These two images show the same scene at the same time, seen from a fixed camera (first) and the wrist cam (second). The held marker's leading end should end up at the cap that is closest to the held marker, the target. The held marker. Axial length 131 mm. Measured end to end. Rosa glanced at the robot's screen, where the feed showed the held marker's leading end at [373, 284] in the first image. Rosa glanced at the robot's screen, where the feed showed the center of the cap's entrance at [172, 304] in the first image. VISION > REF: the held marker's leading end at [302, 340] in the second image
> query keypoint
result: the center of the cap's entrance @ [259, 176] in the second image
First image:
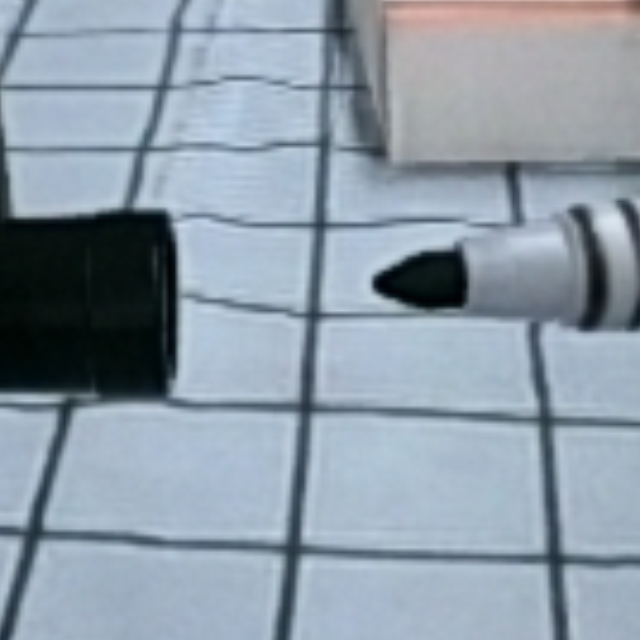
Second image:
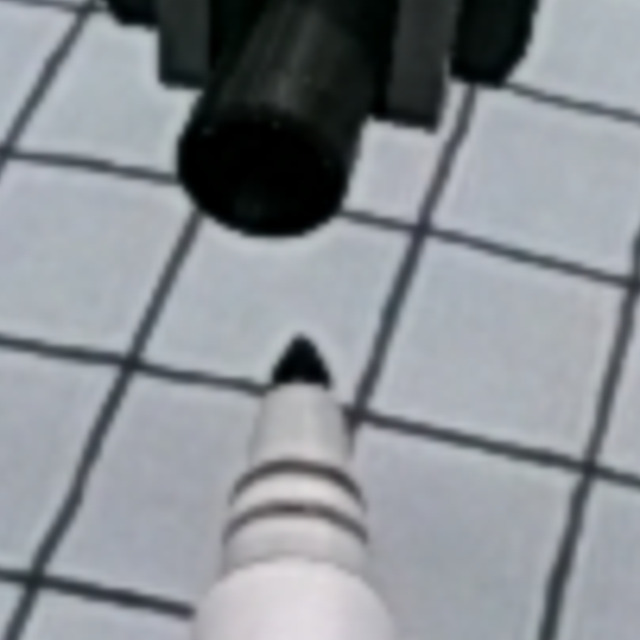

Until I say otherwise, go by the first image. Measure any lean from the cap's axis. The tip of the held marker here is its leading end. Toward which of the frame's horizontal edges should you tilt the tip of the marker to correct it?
Toward the top edge
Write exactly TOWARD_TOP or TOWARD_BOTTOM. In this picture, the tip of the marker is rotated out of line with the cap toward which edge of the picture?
TOWARD_BOTTOM
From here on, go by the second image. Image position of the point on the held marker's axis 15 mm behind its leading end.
[298, 471]
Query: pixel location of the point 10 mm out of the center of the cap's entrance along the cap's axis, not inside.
[233, 244]
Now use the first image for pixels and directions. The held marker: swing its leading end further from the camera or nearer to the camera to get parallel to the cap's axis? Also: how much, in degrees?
Further, 10.9°
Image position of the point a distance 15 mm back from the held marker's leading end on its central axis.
[532, 272]
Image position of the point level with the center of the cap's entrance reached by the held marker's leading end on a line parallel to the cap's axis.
[179, 287]
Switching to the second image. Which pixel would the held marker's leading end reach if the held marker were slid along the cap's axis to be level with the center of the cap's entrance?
[342, 217]
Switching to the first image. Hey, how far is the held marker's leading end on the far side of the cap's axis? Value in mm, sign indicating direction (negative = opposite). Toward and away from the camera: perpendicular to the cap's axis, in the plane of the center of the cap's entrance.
8.4
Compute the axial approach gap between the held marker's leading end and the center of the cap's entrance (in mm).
17.4 mm
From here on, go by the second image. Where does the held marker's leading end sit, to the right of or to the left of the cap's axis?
Right
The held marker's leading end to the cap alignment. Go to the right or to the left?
Left
